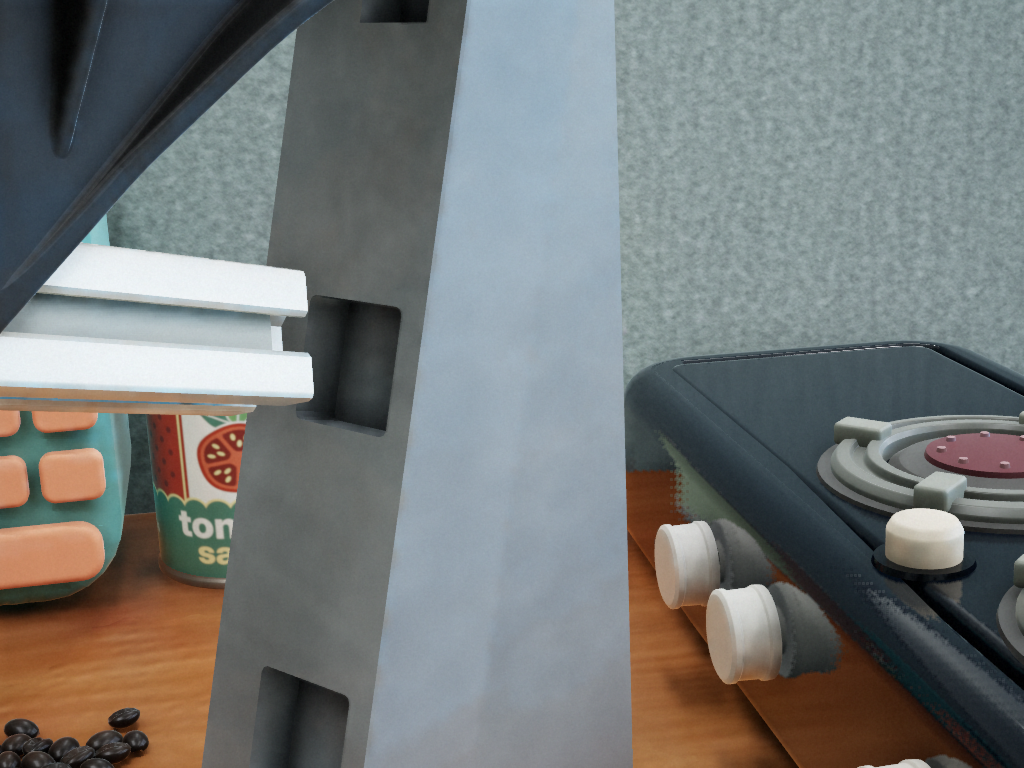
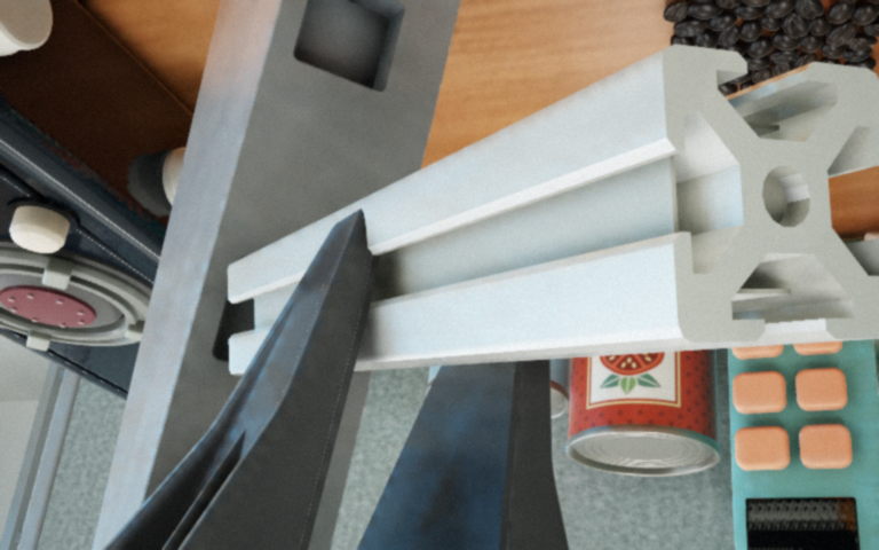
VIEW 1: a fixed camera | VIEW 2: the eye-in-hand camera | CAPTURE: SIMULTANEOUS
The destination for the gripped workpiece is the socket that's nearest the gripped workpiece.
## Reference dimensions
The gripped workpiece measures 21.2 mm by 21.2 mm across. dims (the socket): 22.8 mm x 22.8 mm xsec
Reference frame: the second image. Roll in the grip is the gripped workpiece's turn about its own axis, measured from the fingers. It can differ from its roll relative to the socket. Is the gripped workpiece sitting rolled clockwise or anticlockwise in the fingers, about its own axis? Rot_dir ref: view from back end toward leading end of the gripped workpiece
anticlockwise
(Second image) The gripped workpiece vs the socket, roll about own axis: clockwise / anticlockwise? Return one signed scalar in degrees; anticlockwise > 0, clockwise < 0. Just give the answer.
16
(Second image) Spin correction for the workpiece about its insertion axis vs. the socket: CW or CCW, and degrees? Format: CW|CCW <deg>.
CW 16
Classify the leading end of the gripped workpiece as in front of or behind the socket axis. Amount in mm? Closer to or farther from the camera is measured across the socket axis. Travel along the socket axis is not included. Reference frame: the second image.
in front, 5.4 mm
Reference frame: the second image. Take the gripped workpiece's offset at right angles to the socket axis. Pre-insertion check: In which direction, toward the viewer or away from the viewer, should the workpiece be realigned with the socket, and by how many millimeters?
Away from the viewer, 5.4 mm
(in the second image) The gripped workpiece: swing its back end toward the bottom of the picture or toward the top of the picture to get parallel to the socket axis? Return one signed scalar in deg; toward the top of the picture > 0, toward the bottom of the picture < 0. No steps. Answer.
0
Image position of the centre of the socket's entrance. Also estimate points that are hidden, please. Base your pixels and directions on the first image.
(347, 364)
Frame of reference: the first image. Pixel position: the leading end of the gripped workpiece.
(264, 344)
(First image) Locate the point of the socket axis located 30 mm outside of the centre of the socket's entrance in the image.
(216, 354)
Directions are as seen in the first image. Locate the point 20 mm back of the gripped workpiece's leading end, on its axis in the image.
(166, 337)
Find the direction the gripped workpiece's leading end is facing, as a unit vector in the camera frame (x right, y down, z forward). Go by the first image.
[0.62, 0.04, 0.78]
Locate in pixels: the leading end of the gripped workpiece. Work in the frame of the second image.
(283, 318)
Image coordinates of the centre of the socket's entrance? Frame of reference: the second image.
(275, 319)
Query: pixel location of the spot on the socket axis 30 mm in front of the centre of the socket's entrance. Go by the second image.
(318, 309)
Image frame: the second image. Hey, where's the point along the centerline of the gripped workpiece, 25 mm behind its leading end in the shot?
(324, 308)
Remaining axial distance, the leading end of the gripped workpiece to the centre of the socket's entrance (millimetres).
24.4 mm
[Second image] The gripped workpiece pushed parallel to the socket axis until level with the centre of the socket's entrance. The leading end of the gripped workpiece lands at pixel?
(251, 325)
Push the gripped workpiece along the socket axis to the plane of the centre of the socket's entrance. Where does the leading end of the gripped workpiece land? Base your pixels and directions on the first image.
(368, 353)
